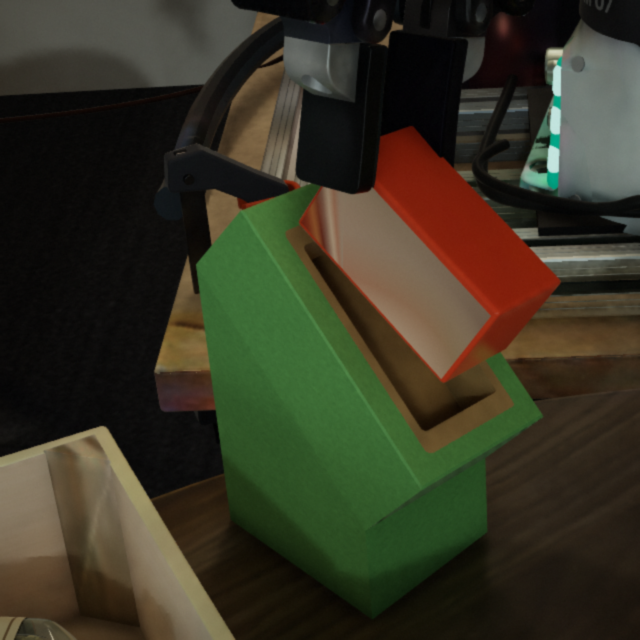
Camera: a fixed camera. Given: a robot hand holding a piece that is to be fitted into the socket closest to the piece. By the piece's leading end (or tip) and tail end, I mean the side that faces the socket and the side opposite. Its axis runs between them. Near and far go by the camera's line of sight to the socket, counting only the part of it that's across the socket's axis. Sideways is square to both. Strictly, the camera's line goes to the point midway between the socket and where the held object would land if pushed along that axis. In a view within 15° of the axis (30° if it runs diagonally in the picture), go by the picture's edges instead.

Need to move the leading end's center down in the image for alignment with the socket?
Yes

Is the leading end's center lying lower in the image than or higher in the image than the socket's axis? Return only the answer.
Higher

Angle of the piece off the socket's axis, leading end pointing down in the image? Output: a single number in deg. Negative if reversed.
+9

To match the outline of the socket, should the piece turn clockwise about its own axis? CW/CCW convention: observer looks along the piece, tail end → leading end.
Yes

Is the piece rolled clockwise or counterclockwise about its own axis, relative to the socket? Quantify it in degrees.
Counterclockwise, 2°

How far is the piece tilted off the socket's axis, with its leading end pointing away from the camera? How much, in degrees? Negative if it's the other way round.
-8

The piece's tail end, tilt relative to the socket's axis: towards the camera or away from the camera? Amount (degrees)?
Away, 8°

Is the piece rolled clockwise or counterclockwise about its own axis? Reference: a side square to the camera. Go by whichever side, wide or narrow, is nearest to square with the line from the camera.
Clockwise
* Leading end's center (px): x=401, y=286
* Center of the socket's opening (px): x=400, y=319
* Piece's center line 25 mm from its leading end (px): x=444, y=225
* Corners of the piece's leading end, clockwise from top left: x=295, y=223, x=364, y=196, x=506, y=349, x=441, y=385
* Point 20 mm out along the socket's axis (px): x=438, y=285
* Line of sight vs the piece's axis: 52°
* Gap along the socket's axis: 9.8 mm
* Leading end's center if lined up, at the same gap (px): x=418, y=303
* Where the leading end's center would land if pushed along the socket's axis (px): x=383, y=303
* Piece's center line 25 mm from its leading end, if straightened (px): x=449, y=241
